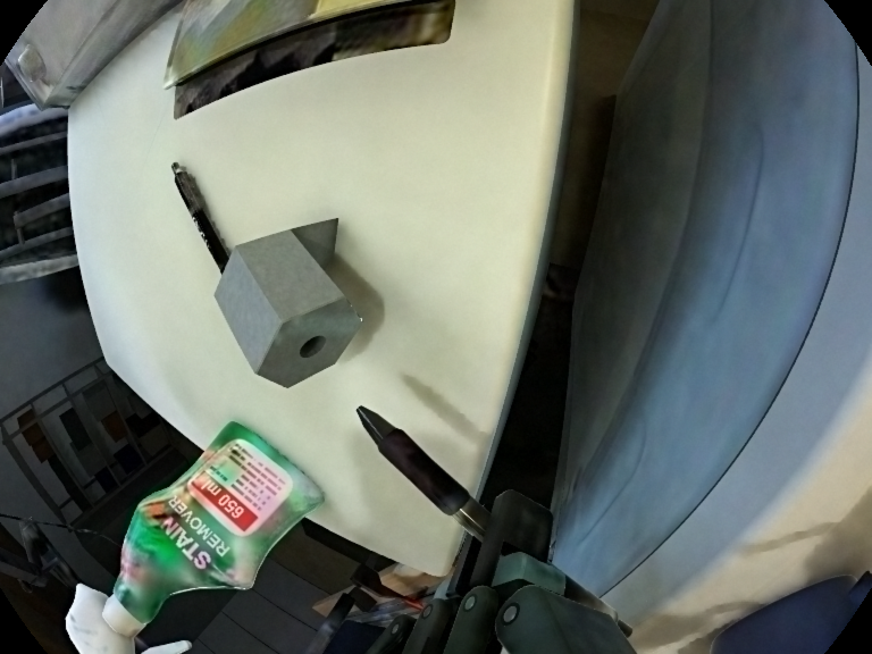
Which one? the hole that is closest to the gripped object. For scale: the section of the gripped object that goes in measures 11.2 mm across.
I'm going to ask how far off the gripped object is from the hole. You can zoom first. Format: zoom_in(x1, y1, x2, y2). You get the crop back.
zoom_in(240, 280, 440, 480)
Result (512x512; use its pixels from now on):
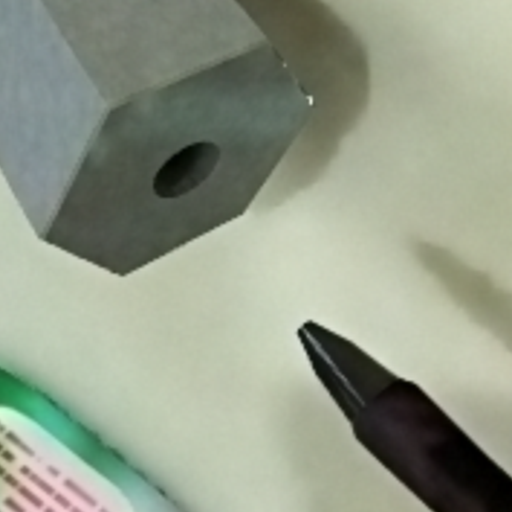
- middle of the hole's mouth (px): [186, 170]
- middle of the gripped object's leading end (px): [303, 326]
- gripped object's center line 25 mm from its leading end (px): [432, 458]
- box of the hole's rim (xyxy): [153, 141, 219, 198]
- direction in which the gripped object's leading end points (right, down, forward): [-0.72, -0.66, 0.23]
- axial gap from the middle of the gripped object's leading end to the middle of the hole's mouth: 30.2 mm
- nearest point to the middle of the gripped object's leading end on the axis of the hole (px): [303, 325]
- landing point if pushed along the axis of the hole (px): [186, 170]

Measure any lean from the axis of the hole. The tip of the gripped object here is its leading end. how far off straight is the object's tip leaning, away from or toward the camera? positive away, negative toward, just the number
-4°

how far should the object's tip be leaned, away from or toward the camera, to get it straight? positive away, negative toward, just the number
+4°

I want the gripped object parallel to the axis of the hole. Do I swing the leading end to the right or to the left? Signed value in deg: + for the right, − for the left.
5
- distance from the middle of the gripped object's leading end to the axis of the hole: 0.1 mm
